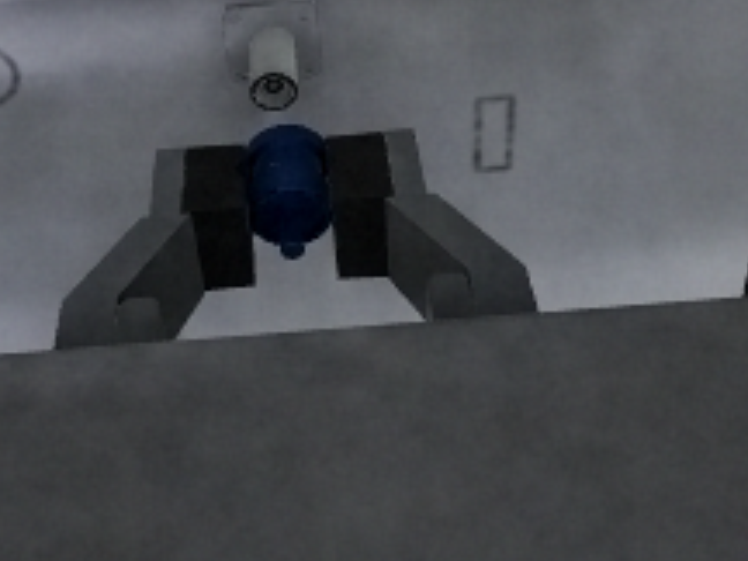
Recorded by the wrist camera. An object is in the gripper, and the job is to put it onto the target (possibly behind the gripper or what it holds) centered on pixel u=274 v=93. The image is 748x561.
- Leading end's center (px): (286, 154)
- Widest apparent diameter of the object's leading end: 86 px
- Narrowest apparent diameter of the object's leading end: 64 px
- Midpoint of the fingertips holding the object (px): (287, 162)
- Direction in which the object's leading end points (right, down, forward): [-0.02, -0.58, 0.81]
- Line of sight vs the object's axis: 43°
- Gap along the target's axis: 11.5 mm
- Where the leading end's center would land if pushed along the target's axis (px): (284, 112)

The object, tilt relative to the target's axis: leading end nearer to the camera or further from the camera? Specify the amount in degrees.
Nearer, 1°

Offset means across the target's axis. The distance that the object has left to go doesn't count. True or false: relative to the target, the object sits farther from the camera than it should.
True

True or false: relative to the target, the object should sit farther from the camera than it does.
False
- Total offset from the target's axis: 4.7 mm
